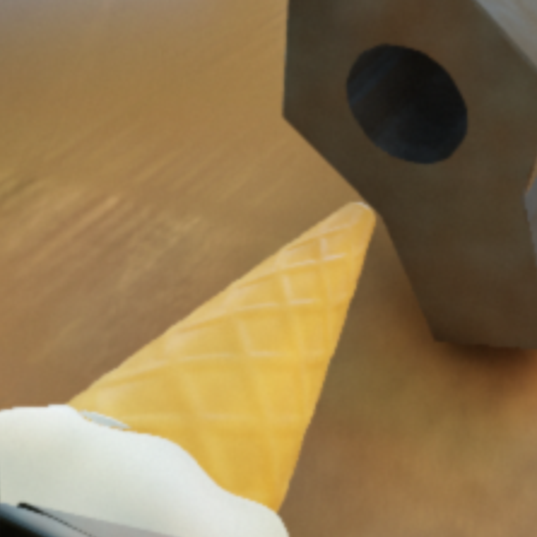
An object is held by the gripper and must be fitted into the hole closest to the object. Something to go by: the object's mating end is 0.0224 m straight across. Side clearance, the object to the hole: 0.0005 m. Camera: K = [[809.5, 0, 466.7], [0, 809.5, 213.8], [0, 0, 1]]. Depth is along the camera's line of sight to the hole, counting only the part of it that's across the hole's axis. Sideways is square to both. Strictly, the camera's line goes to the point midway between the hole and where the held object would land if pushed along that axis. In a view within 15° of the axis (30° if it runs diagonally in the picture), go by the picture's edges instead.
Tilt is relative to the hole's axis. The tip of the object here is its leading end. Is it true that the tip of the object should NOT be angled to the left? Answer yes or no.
yes

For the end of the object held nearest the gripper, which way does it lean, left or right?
right

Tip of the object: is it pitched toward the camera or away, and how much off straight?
Toward, 2°

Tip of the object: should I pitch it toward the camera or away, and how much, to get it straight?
Away, 2°

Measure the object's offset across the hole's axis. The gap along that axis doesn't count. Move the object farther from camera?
No

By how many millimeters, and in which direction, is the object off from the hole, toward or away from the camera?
6.4 mm away from the camera
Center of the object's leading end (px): (364, 210)
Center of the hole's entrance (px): (405, 106)
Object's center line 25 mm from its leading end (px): (282, 319)
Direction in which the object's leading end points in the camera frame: [0.37, -0.62, 0.69]
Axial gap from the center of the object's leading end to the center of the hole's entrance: 18.6 mm
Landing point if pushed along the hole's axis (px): (414, 150)
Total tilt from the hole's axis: 4°
